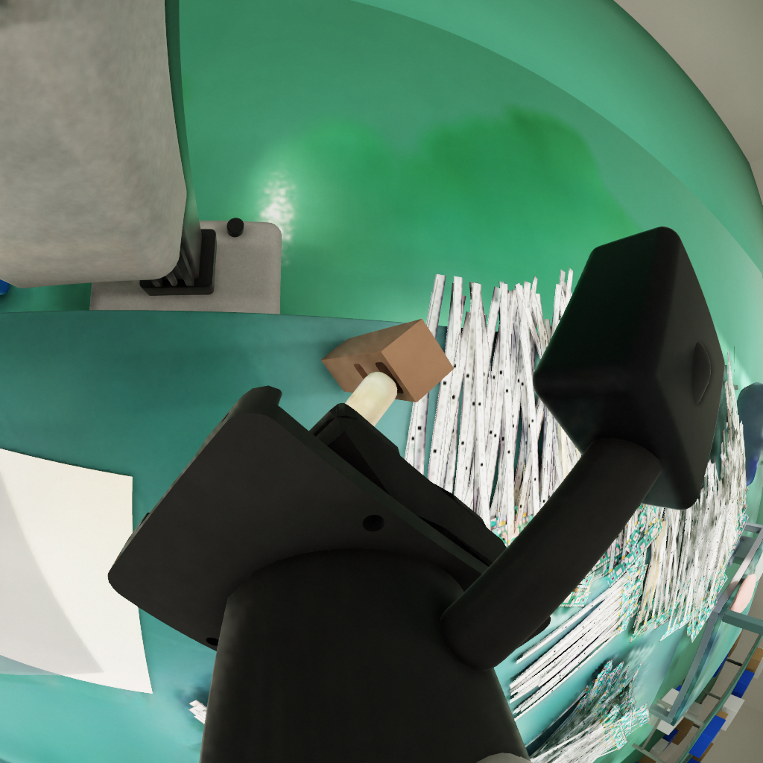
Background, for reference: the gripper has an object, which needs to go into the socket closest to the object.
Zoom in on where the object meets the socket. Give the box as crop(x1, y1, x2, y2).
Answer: crop(330, 340, 430, 440)
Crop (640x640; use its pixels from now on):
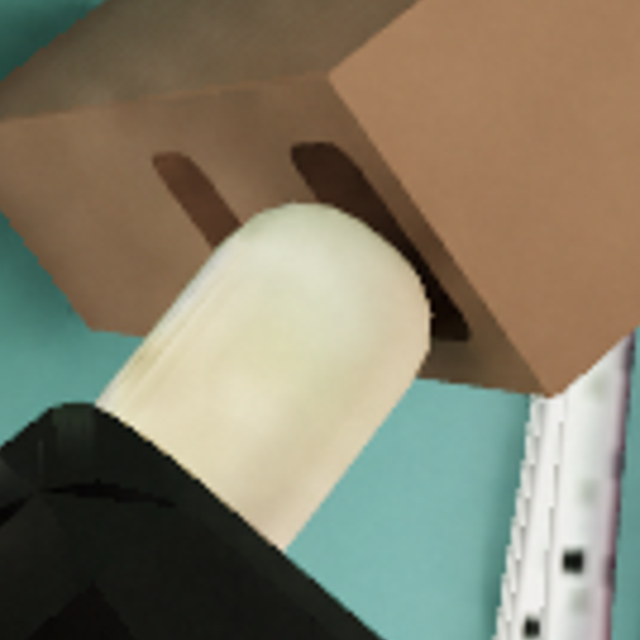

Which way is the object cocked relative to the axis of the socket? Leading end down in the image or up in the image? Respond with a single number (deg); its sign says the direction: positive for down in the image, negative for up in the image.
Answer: -11

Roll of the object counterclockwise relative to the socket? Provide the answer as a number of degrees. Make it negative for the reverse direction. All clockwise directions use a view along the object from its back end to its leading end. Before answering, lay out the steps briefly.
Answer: Across its leading end, its midline runs from (314, 194) to (430, 289)
Matched to the socket, that would run from (319, 192) to (424, 290)
So it's rolled about 13° counterclockwise
=> +13

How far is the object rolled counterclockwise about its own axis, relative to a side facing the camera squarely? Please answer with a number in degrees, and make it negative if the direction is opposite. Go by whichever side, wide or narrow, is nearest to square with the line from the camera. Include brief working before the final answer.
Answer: Across its leading end, its midline runs from (314, 194) to (430, 289)
Square to the camera, that would run from (313, 195) to (432, 288)
So it's rolled about 6° clockwise
=> -6

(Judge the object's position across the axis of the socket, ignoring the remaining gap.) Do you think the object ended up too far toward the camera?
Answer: Yes

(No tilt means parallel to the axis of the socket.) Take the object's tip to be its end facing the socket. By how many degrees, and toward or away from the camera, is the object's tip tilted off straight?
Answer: 3 degrees, toward the camera.

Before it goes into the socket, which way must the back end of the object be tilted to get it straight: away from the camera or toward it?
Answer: The back end must be tilted 3° toward the camera.

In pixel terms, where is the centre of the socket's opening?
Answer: (379, 242)

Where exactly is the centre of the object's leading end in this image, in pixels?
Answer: (372, 242)

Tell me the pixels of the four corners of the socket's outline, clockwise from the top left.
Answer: (278, 145), (340, 140), (483, 344), (414, 336)

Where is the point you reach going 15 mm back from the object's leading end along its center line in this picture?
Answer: (247, 400)

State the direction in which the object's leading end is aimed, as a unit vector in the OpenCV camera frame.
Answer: [0.60, -0.76, 0.24]

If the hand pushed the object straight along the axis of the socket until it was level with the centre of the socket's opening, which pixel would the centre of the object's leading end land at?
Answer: (392, 225)
